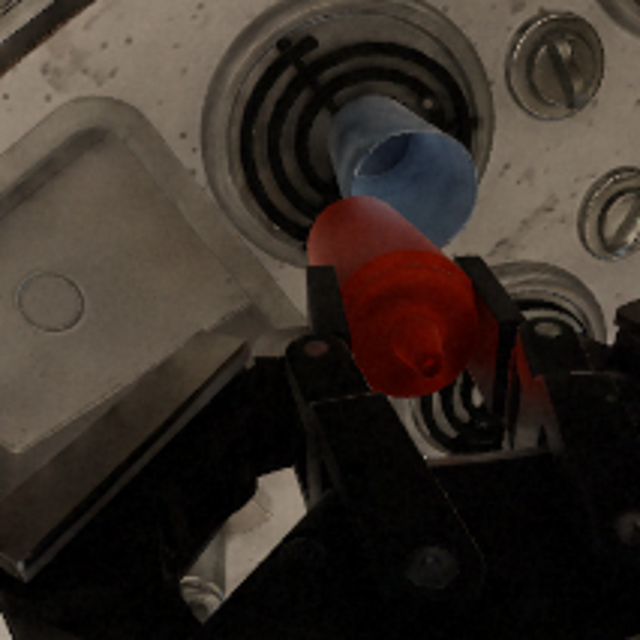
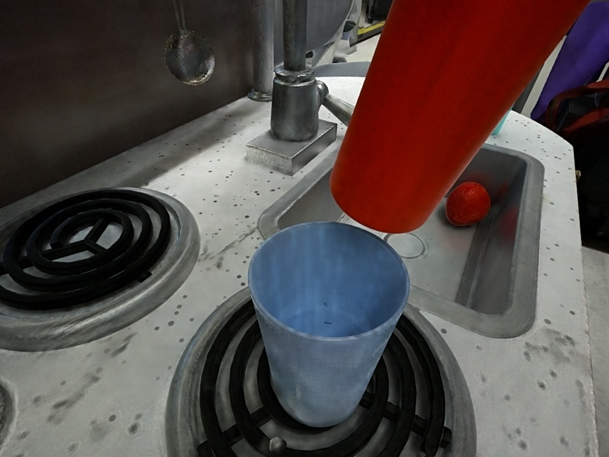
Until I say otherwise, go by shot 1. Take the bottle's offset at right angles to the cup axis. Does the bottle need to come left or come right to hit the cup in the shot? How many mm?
Right, 23 mm
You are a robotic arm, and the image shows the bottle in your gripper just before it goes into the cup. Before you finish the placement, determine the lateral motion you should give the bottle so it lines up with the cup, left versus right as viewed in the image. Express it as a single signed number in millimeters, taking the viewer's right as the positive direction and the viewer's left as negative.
+23 mm
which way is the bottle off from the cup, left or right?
left
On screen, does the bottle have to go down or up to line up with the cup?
Up
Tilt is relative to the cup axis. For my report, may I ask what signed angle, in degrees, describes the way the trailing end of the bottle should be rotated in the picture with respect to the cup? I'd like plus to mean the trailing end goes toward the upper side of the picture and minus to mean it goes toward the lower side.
-13°
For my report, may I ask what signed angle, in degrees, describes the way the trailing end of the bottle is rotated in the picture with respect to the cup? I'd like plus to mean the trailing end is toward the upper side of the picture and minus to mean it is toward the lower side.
+13°
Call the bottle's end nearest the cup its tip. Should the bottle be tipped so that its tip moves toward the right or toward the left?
Its tip should move toward the left.
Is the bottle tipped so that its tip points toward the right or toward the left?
Its tip points toward the right.
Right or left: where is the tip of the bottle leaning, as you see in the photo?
right
